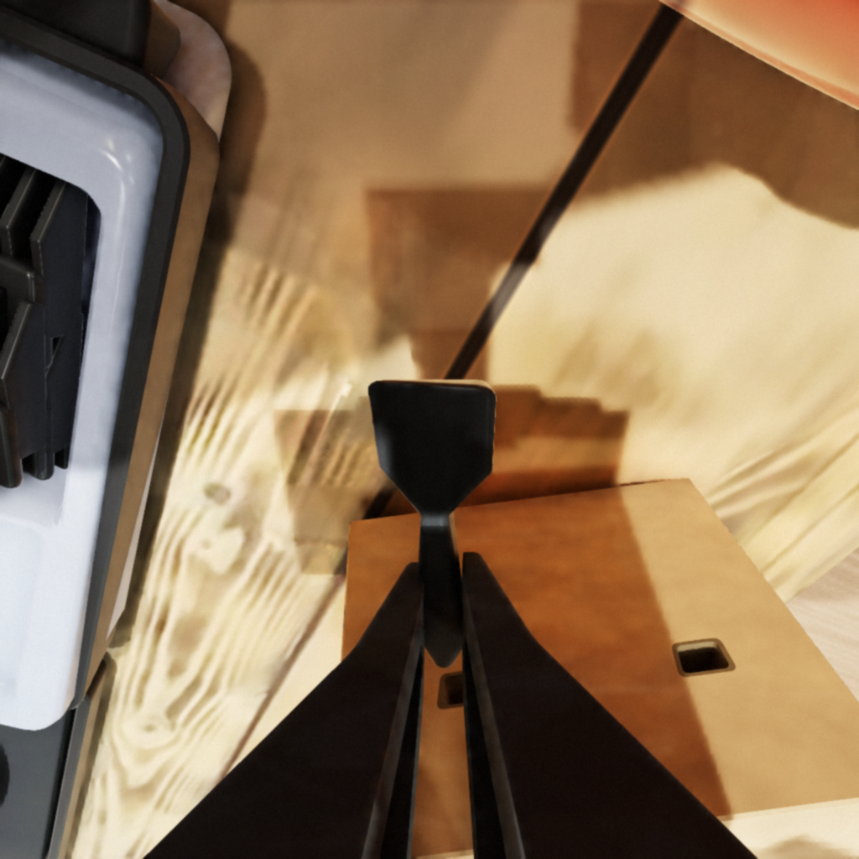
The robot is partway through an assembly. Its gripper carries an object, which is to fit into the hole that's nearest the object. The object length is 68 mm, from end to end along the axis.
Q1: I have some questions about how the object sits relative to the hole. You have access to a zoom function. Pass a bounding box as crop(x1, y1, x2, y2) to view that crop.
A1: crop(290, 500, 560, 770)
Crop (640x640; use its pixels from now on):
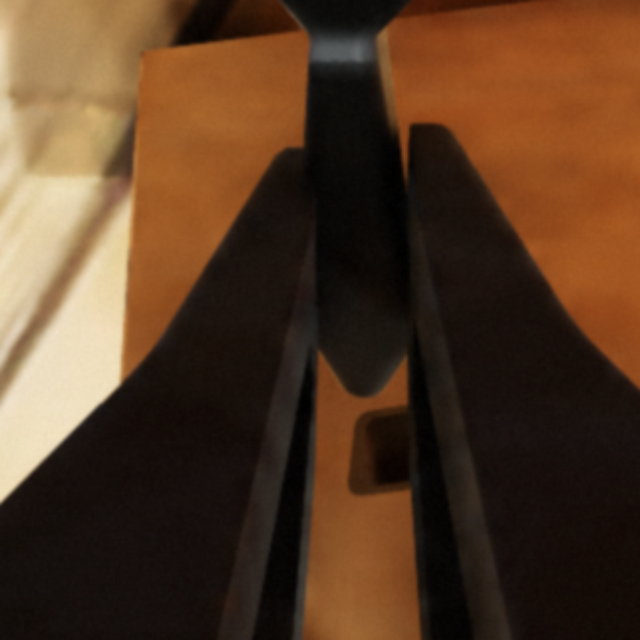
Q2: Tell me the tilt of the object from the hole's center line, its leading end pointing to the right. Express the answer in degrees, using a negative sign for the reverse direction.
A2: -3
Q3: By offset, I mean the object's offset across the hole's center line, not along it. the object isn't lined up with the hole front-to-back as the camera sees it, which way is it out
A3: forward, toward the camera
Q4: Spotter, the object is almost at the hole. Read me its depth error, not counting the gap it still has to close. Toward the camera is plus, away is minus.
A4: +4 mm
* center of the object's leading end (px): [368, 380]
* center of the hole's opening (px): [412, 445]
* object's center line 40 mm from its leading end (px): [352, 37]
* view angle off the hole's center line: 33°
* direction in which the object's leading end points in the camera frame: [0.05, 0.84, 0.54]
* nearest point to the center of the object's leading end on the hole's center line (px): [399, 339]
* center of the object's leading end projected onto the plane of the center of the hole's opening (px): [383, 486]
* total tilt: 3°
